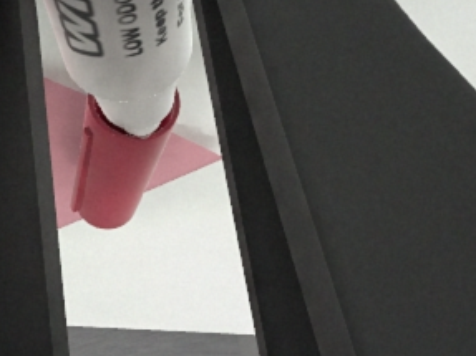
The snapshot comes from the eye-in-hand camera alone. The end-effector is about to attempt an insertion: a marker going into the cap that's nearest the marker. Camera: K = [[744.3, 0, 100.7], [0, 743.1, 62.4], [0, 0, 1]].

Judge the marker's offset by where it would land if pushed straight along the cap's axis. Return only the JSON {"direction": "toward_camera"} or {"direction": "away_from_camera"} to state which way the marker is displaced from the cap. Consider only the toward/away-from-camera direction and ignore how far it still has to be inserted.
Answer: {"direction": "toward_camera"}

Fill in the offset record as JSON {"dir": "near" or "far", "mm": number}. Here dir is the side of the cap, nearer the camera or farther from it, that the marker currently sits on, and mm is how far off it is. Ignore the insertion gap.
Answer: {"dir": "near", "mm": 9}

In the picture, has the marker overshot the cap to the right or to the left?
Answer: It has overshot to the right.

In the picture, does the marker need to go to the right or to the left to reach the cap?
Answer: It needs to go to the left.

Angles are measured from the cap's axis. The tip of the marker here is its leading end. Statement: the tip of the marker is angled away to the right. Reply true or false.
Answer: true

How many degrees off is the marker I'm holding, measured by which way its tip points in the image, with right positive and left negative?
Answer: 13°

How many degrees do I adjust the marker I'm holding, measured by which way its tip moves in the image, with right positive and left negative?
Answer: -13°

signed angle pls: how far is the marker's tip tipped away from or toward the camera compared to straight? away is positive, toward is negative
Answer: +4°
